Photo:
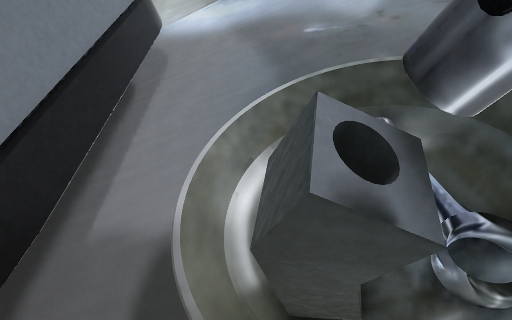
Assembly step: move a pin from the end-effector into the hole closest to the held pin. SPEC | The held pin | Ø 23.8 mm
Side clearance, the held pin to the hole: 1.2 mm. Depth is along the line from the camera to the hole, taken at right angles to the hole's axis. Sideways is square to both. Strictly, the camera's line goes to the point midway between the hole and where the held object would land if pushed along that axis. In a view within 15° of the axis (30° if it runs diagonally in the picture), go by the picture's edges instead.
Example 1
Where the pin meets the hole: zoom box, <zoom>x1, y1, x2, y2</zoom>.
<zoom>272, 0, 512, 240</zoom>
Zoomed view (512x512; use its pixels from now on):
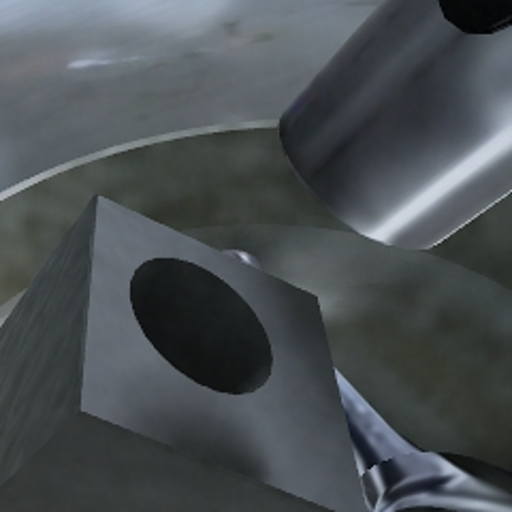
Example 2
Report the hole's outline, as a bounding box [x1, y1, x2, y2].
[129, 257, 272, 394]
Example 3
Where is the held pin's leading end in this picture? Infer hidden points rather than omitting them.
(355, 177)
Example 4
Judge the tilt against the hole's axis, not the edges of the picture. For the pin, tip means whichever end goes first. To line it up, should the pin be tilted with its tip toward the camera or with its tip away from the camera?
Tilt it 3.9° with its tip toward the camera.
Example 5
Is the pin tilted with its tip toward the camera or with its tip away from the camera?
It's tilted 3.9° with its tip away from the camera.
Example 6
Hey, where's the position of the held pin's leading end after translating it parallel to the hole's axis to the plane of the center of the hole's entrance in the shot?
(200, 319)
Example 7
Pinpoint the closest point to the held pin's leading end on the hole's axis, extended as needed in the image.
(357, 179)
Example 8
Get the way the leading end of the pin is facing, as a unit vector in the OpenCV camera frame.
[-0.33, 0.52, 0.79]
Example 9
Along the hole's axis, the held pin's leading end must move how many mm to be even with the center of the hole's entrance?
30.1 mm
